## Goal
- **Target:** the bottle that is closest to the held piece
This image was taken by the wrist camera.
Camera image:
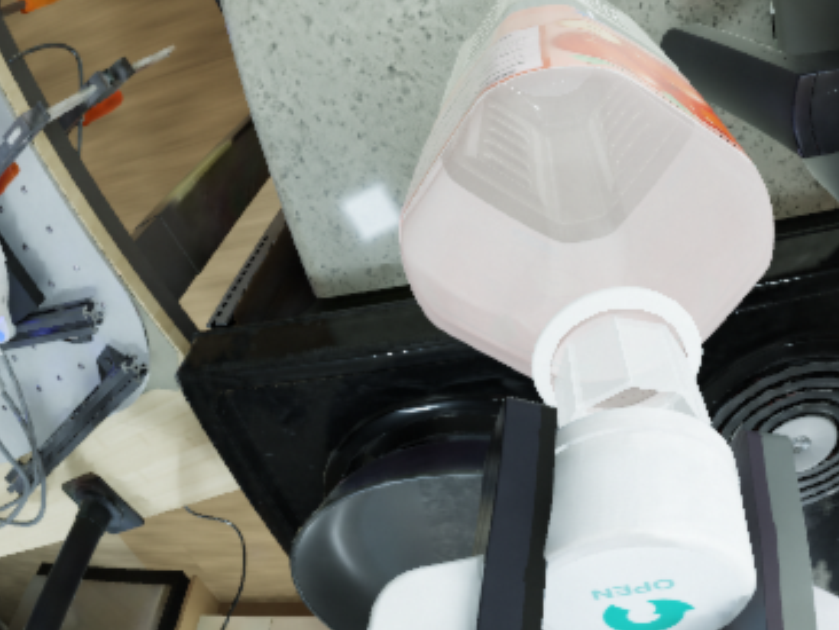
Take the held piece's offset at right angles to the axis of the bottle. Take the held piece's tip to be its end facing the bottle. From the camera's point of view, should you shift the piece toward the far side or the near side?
The far side

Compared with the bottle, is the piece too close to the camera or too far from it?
Too close

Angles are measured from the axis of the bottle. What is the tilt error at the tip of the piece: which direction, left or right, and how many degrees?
Right, 4.1°

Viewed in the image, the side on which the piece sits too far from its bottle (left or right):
Left

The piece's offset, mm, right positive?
-2 mm

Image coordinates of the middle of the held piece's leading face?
(631, 480)

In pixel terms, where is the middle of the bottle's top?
(636, 436)

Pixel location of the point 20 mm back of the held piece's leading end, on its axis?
(643, 594)

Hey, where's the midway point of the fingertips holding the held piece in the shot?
(633, 447)

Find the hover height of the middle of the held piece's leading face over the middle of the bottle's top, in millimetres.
13 mm

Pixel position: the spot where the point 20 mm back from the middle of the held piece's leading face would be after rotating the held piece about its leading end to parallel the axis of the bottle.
(654, 592)

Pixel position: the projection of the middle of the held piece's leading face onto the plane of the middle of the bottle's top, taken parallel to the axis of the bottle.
(618, 420)
